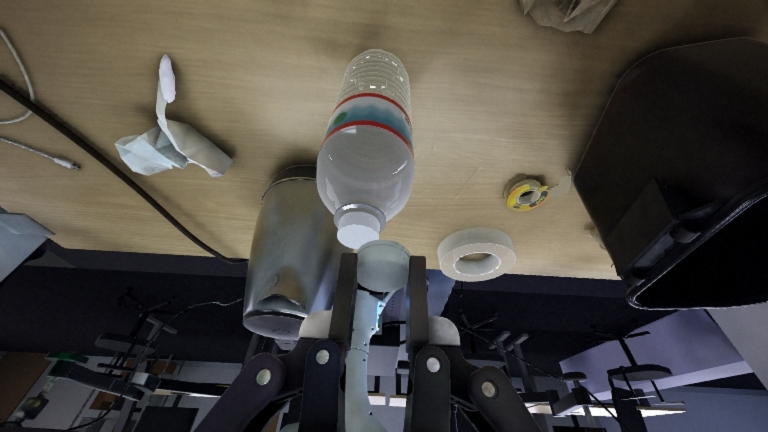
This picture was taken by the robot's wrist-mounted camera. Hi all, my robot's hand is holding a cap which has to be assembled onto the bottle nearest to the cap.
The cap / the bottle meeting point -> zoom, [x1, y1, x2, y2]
[290, 180, 470, 360]
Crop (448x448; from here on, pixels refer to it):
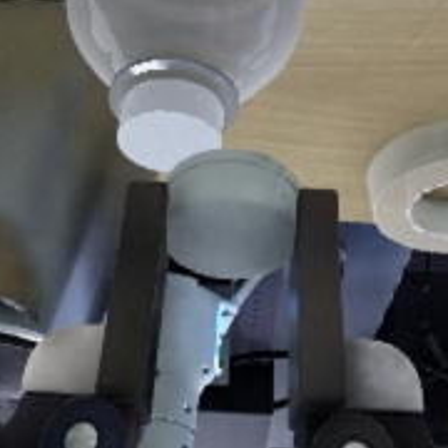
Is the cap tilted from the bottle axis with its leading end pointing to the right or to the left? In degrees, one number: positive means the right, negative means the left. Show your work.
Leading end at [232, 195]
10 mm back along its center line: [230, 235]
If it were straight, that would be at [230, 239]
The difference has a component of 1.0 px to the left
At about 5.19 px/mm, that's 1.0 / 5.19 = 0.2 mm
Its rear end leans asin(0.2 / 10) = 1° that way, so its leading end points to the right
Answer: 1
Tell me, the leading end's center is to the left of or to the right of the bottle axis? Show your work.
Leading end at [232, 195], bottle at [169, 144]
Gap along the axis ≈ 10.8 mm
Pushed straight on, it lands at [234, 151]
Its miss has a component of 65.3 px to the right
Scale that way ≈ 4.7 px/mm
Offset = 65.3 / 4.7 = 13.9 mm
Answer: Right
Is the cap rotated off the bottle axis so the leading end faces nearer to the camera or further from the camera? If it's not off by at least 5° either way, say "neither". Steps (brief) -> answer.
If it were straight, the cap would be seen about 58° from end-on
It's seen about 50° from end-on
Its rear end leans 58 - 50 = 8° nearer to the camera, so its leading end points further from the camera
Answer: Further
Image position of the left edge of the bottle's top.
[116, 140]
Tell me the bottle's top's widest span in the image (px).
104 px
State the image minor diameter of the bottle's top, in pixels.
60 px
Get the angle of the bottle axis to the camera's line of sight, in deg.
55°
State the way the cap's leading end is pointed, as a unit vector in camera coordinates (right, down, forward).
[0.04, -0.66, 0.75]
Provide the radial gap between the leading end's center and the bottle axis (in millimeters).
13.9 mm
